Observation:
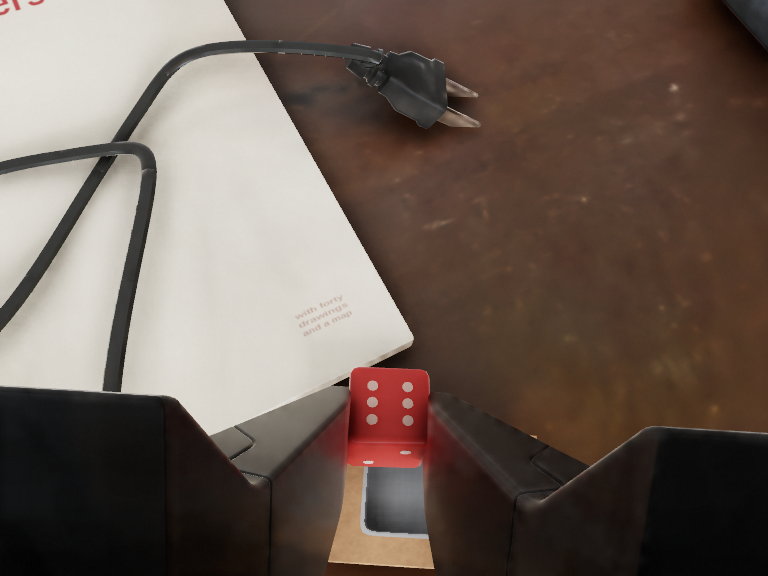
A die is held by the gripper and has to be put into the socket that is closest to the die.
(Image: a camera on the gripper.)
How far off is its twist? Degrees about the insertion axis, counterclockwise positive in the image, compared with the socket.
+2

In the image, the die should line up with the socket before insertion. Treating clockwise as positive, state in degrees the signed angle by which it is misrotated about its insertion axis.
-2°

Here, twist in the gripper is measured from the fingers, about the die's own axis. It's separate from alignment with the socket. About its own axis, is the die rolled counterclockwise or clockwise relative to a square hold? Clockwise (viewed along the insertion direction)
counterclockwise

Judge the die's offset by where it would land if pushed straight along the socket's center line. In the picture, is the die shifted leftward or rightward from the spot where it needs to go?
It's shifted leftward.

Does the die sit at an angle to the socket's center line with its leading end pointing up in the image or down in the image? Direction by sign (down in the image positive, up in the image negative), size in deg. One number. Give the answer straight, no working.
11

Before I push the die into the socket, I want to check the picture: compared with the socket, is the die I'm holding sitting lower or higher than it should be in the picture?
higher

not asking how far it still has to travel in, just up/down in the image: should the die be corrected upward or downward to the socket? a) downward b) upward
a

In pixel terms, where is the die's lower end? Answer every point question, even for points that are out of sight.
[384, 431]

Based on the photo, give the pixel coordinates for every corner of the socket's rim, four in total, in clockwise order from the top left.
[369, 451], [441, 456], [439, 535], [363, 530]

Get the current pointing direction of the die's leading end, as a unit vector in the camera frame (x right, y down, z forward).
[-0.07, 0.55, 0.83]

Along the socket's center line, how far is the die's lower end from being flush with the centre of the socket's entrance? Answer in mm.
Unclear when looking along the axis: probably 19 to 34 mm. A look from the side would settle it.

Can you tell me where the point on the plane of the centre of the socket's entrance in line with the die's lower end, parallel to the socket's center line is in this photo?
[377, 448]

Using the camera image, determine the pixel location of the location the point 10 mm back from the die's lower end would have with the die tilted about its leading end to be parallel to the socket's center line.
[387, 422]
